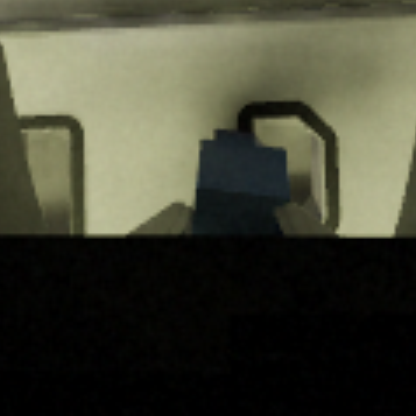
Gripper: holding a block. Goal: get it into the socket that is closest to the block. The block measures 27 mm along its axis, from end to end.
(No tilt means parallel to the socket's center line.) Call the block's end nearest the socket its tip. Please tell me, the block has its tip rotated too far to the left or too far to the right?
Too far to the right.
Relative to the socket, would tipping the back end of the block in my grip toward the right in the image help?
Yes
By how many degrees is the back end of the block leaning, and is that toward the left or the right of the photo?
5°, toward the left.
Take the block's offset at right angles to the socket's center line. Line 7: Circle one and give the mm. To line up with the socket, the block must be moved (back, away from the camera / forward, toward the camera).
Back, away from the camera, 3.0 mm
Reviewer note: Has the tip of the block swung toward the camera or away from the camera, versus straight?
The tip has swung 4° toward the camera.
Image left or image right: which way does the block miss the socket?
Image left
